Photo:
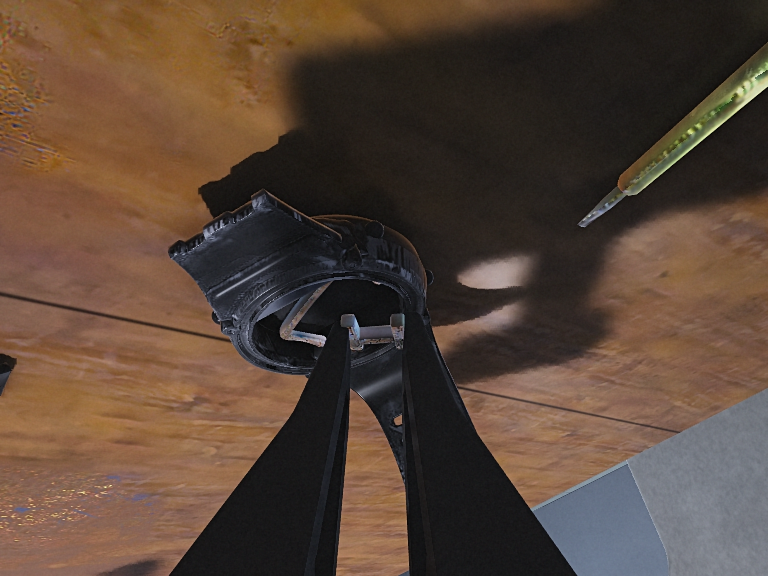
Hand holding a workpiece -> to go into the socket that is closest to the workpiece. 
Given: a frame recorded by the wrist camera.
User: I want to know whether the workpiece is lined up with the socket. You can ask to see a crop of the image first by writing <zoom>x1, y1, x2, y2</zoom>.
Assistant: <zoom>160, 100, 630, 570</zoom>
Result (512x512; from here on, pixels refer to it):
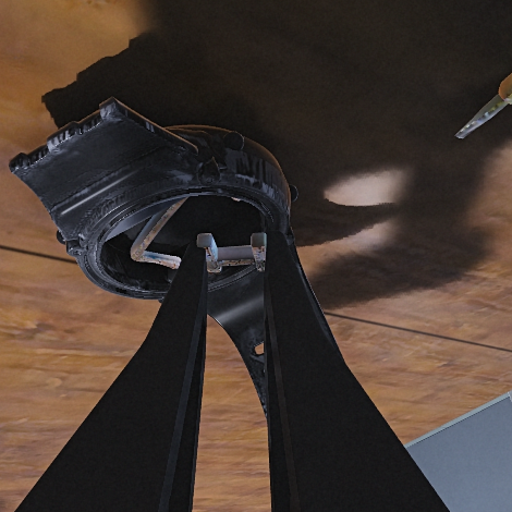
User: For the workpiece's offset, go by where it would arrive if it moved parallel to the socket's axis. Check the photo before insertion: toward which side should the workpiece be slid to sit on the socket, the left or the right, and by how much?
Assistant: The left, 10.2 mm
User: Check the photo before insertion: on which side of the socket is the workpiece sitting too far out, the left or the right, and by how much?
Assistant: The right, 10.2 mm
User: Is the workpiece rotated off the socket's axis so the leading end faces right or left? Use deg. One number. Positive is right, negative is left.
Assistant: 13.5
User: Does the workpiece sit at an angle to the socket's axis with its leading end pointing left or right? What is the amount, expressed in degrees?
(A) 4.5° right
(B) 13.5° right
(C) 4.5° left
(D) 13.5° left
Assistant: B
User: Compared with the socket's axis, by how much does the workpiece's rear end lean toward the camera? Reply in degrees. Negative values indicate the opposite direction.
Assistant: -4.4
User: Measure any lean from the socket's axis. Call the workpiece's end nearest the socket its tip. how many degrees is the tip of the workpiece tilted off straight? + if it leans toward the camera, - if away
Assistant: +4.4°
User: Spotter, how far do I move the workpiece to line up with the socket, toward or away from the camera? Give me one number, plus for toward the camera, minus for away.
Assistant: -0.9 mm
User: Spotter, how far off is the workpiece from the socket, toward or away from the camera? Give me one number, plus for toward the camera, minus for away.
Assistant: +0.9 mm
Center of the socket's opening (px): (186, 246)
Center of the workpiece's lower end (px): (236, 245)
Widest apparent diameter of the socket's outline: 171 px
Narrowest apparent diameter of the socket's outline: 89 px
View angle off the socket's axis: 58.4°
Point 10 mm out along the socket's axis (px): (195, 287)
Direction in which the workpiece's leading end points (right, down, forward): [0.01, -0.87, 0.49]
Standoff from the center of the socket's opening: 3.1 mm
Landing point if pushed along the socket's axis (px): (232, 233)
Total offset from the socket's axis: 10.2 mm
